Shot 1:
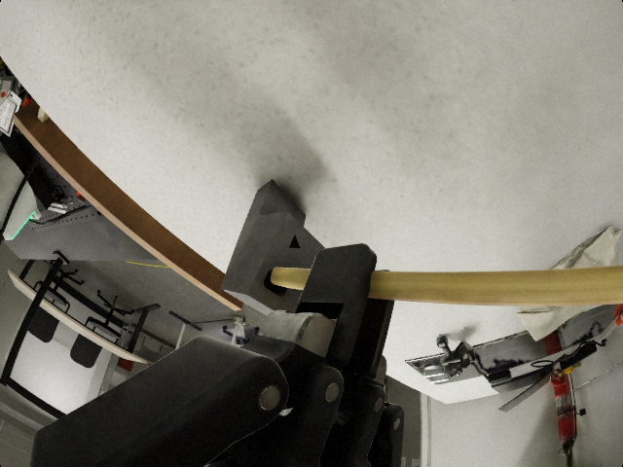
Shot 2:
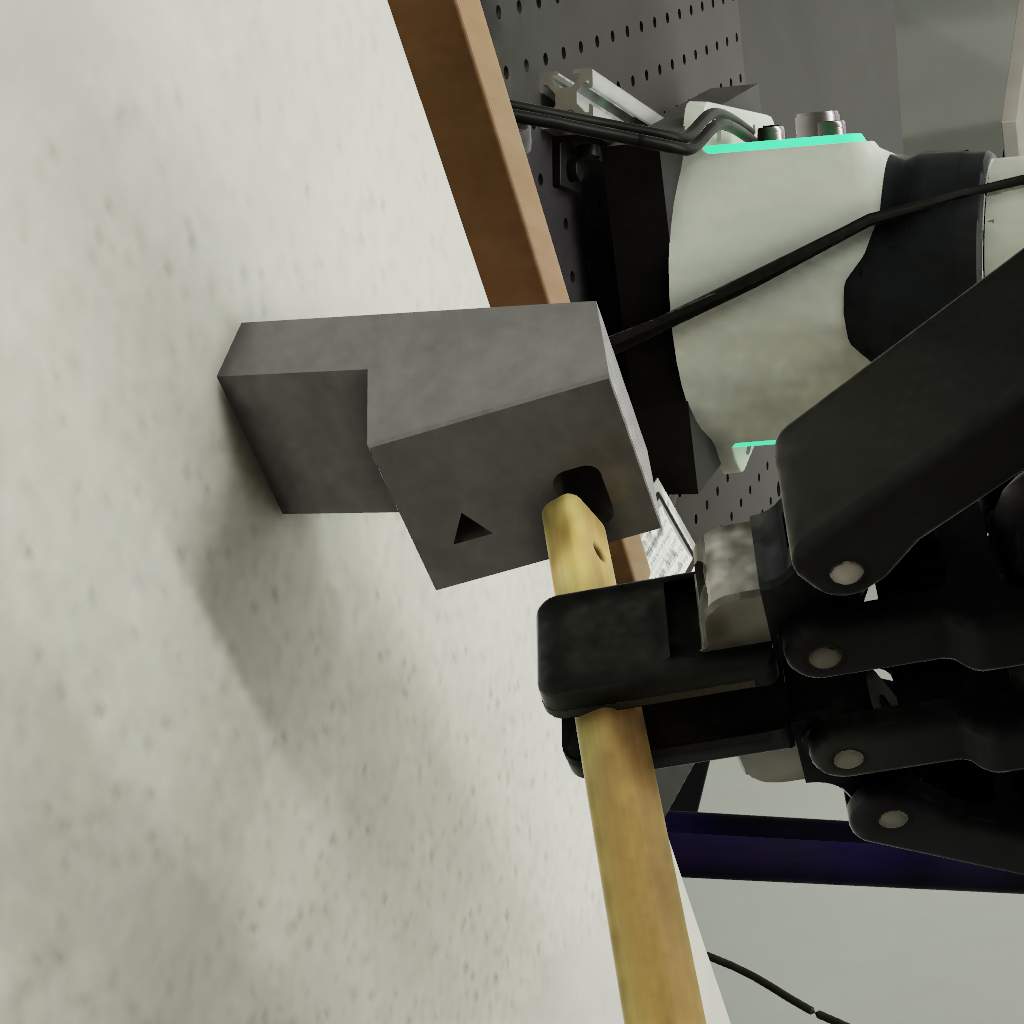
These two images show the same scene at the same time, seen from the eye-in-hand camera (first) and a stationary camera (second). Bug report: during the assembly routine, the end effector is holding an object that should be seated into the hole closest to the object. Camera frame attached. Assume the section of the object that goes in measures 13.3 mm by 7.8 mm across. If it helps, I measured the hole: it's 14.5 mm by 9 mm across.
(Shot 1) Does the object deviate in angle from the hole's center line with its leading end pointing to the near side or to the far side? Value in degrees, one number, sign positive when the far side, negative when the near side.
+4

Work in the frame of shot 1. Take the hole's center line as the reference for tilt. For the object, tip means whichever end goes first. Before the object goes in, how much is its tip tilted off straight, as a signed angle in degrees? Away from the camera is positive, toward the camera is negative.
+4°

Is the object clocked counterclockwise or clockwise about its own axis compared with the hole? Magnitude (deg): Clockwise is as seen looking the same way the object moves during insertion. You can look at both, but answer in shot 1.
16° counterclockwise

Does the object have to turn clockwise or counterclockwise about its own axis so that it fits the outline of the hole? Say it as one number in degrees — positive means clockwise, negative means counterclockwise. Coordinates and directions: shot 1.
+16

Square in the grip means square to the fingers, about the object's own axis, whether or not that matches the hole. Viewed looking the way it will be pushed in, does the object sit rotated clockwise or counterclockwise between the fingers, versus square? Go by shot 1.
counterclockwise

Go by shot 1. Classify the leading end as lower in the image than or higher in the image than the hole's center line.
Higher
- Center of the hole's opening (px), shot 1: (276, 283)
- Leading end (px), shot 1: (279, 277)
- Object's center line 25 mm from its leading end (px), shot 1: (319, 281)
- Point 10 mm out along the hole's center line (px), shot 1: (291, 285)
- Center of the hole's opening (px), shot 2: (583, 498)
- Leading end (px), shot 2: (572, 513)
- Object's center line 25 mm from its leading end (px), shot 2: (589, 610)
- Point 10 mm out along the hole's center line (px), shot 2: (588, 533)
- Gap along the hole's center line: 1.9 mm
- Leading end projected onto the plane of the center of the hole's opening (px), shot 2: (571, 507)
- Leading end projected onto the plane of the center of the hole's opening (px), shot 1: (277, 277)

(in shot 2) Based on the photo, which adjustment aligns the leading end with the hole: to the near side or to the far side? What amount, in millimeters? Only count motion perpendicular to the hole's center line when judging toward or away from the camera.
1.7 mm to the near side

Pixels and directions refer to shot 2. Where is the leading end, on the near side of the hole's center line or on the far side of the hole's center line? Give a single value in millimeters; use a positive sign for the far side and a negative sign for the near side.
+1.7
